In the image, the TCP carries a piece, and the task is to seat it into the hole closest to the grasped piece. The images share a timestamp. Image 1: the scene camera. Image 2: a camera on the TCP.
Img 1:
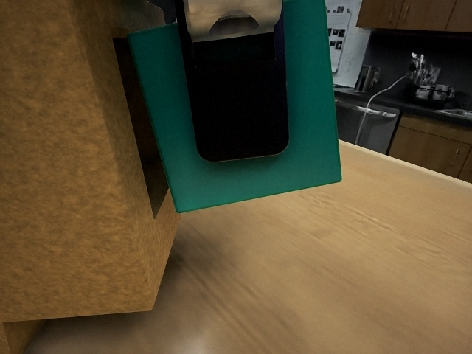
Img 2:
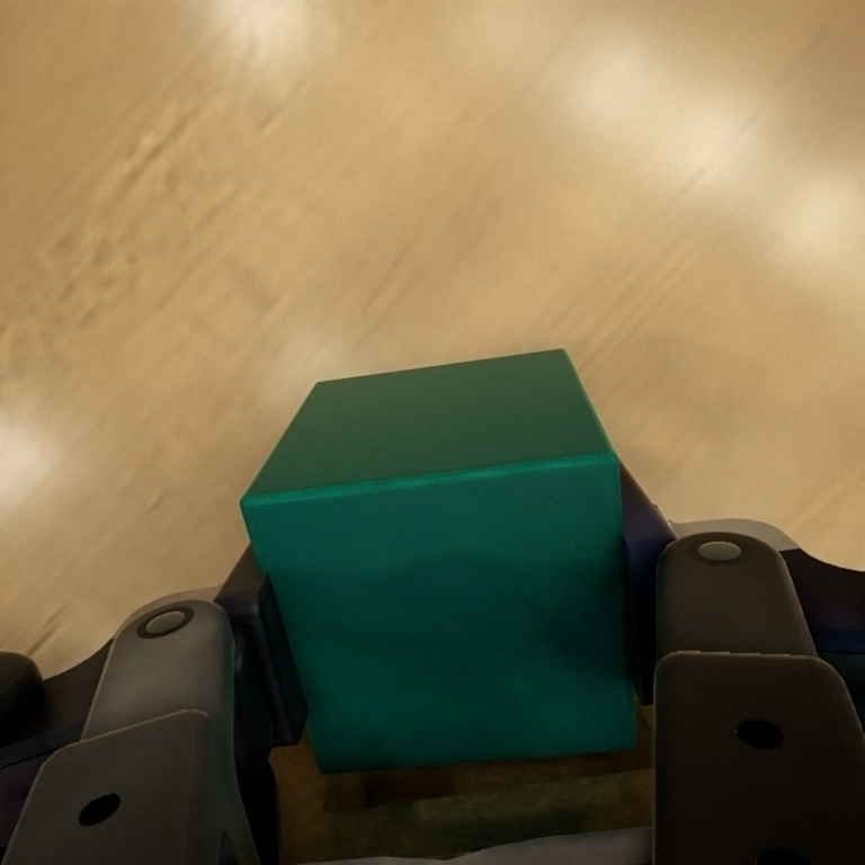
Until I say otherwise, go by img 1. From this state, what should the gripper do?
Tilt the piece's back end 6° toward the bottom of the picture, pivoting on its leading end. Twist it 6° anticlockwise, as seen from its back end. Move the piece 2.1 mm toward the top of the picture. Then slide it straight in.
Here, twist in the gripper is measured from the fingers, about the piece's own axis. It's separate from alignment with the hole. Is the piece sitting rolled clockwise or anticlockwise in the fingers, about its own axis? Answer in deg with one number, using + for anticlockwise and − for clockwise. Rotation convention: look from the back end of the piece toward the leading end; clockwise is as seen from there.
-2
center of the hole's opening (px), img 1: [157, 115]
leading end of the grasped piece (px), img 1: [169, 120]
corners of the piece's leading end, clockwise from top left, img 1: [123, 31], [164, 51], [194, 168], [176, 215]
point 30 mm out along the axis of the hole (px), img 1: [253, 106]
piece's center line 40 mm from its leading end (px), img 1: [295, 94]
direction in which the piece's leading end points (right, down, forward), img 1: [-0.98, 0.19, 0.04]
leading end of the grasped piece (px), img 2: [473, 655]
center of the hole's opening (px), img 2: [478, 680]
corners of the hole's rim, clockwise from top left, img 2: [350, 622], [583, 591], [670, 767], [322, 813]
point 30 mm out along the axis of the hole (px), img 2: [457, 514]
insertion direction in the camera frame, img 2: [0.13, 0.95, 0.28]
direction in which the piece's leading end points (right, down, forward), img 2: [0.15, 0.92, 0.37]
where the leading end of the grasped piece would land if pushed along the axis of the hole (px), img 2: [476, 672]
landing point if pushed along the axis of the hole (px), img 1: [158, 121]
